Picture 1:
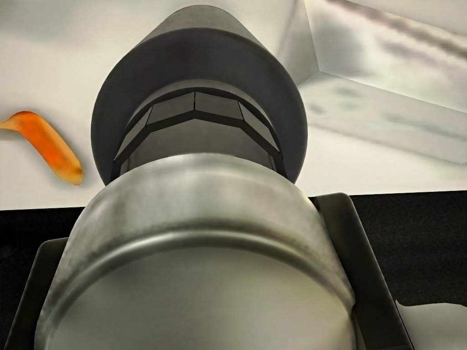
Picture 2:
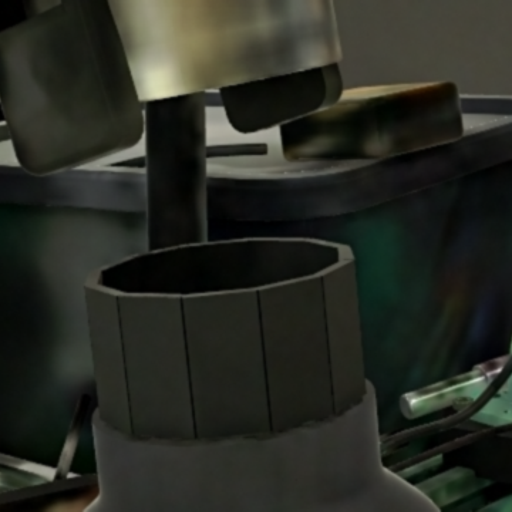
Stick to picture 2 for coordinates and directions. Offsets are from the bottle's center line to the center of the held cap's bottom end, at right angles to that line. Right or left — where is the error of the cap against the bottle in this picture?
Left
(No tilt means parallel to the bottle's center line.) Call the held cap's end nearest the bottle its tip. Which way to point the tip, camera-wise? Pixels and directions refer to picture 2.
Away from the camera.
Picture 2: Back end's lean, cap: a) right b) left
b
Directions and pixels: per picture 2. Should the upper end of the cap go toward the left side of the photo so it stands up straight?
No
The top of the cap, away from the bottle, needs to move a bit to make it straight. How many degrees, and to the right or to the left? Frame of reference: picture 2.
5° to the right
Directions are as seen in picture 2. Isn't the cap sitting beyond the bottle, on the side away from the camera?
Yes
